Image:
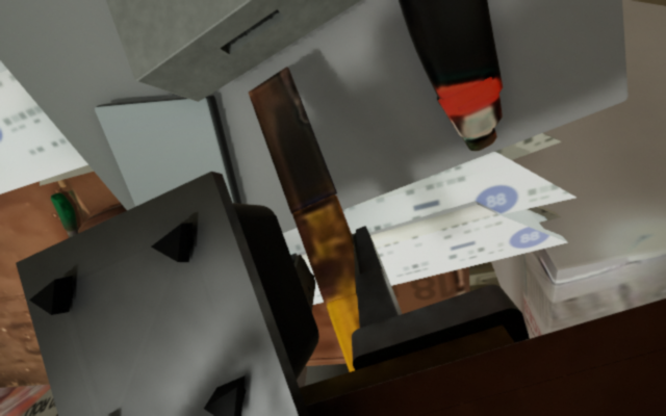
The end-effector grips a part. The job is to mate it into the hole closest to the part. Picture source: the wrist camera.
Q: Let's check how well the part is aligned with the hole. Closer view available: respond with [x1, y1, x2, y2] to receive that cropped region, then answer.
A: [140, 10, 410, 280]
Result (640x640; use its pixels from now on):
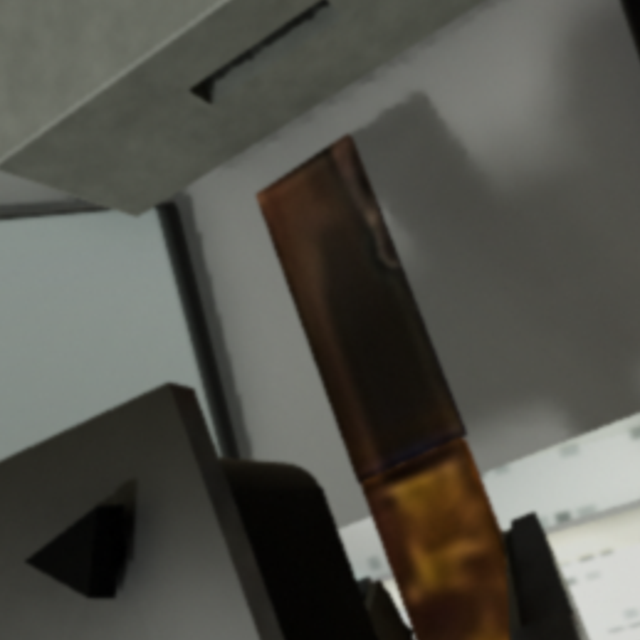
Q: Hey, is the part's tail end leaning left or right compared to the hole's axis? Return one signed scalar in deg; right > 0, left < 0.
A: 0
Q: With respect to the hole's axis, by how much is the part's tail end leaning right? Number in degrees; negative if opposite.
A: 0
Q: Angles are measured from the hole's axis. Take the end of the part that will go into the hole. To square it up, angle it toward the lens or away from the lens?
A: Toward the lens
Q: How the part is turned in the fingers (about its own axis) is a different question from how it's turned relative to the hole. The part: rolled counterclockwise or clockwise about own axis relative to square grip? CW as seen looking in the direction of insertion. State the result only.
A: Counterclockwise
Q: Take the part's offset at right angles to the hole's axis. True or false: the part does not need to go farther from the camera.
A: True
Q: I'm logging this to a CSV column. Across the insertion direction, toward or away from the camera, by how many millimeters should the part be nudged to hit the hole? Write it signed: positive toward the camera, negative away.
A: 23.8
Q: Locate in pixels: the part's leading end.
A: [302, 165]
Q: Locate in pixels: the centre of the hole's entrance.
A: [264, 54]
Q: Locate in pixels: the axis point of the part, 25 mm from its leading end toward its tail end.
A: [344, 278]
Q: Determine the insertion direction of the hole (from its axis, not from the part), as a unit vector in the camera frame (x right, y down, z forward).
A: [-0.36, -0.93, 0.03]
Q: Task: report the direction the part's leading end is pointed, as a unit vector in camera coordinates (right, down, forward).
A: [-0.35, -0.92, 0.16]
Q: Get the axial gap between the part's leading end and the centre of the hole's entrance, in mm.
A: 7.3
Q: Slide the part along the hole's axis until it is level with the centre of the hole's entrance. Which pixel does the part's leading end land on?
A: [289, 131]
